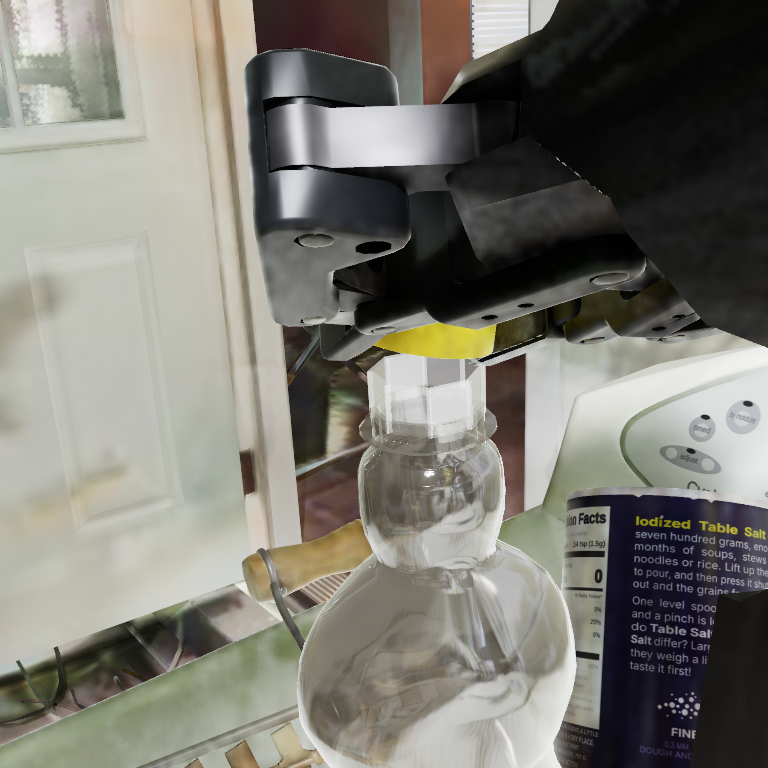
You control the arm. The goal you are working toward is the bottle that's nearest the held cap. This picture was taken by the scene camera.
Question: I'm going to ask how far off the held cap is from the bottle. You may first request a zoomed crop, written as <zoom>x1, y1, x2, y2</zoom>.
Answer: <zoom>330, 250, 520, 440</zoom>
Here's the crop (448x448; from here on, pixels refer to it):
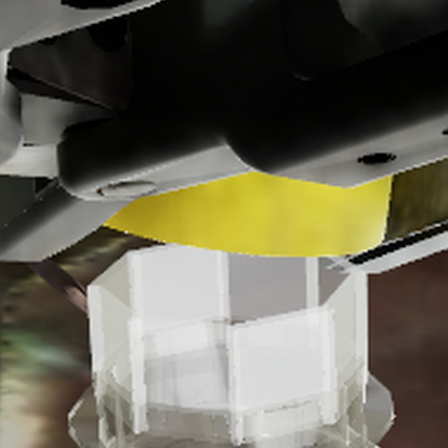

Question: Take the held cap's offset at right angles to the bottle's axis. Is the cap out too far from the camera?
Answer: Yes

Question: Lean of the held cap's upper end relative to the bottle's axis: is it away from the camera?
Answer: Yes

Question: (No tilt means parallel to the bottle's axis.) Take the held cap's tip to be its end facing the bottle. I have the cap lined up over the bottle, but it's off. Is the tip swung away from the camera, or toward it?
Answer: Toward the camera.

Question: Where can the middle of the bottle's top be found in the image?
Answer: [226, 277]

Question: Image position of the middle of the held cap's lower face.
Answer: [222, 217]

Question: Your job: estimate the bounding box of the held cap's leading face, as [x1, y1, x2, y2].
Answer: [62, 180, 382, 258]

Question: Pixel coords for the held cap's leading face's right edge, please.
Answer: [383, 237]

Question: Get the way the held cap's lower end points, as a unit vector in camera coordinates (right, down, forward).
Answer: [-0.12, 0.96, 0.25]

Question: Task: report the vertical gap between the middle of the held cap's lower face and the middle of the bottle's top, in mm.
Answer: 4.8

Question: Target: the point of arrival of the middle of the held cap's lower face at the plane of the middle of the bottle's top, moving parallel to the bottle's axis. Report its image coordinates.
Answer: [223, 259]

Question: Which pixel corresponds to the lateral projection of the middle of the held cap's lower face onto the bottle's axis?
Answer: [224, 234]

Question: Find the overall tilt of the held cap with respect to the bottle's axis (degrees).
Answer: 11
